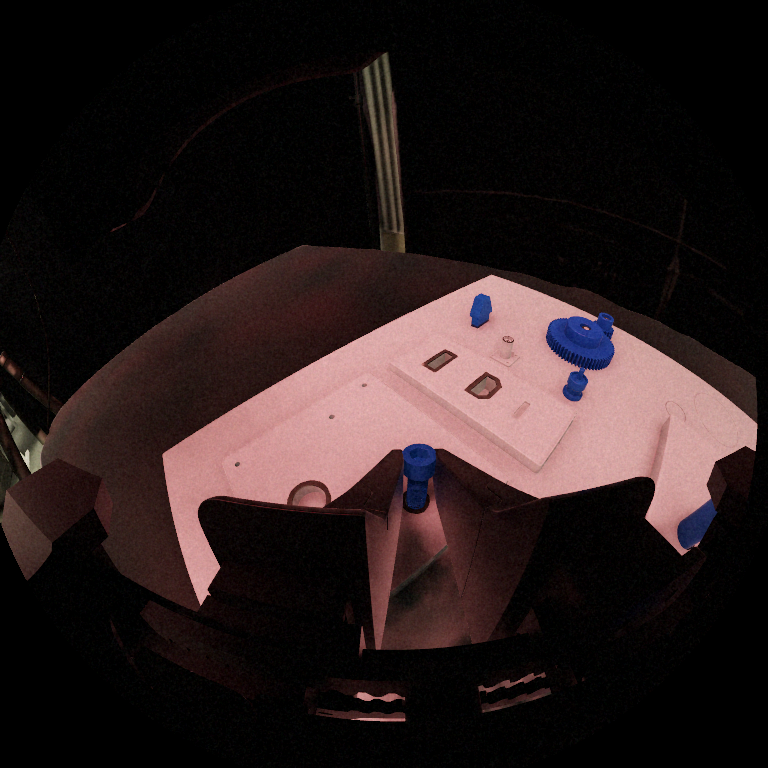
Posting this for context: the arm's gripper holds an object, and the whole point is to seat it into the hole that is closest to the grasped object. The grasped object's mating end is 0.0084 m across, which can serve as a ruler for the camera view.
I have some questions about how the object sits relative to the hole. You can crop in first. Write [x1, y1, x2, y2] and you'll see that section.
[350, 430, 450, 530]
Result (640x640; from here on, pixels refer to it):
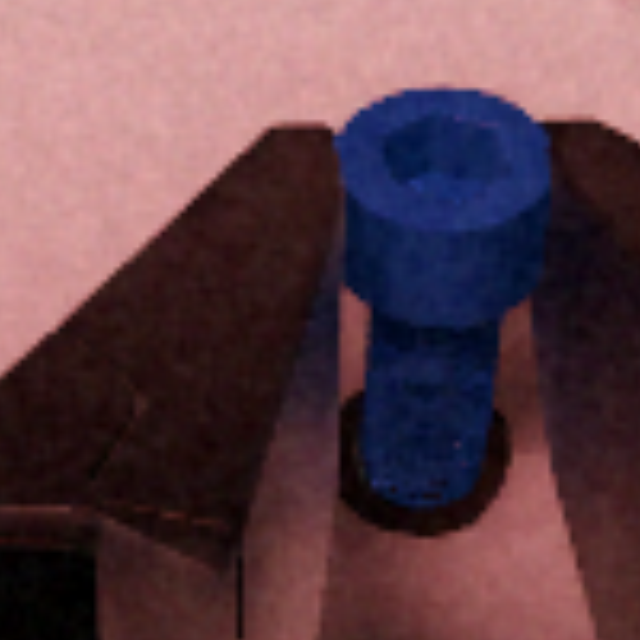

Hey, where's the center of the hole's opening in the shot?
(418, 451)

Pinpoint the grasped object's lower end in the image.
(421, 460)

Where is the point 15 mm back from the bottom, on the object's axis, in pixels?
(434, 311)

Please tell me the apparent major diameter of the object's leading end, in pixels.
123

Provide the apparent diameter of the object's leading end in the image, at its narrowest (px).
93

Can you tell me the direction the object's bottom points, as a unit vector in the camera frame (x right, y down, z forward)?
[0.02, 0.89, 0.46]

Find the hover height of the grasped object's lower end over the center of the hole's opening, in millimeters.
2.2

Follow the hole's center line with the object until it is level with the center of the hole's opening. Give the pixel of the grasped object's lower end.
(421, 473)

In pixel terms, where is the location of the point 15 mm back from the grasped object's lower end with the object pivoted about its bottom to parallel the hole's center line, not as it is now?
(419, 365)

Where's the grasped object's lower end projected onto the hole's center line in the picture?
(418, 439)

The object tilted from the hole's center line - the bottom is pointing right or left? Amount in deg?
4° left

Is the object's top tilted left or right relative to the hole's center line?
Right

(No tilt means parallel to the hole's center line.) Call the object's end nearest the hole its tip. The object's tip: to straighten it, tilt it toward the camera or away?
Away, by 15°.

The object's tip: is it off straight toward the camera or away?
Toward, by 15°.

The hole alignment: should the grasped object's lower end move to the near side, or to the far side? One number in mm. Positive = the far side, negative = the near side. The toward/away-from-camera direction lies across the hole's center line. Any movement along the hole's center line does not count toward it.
1.6
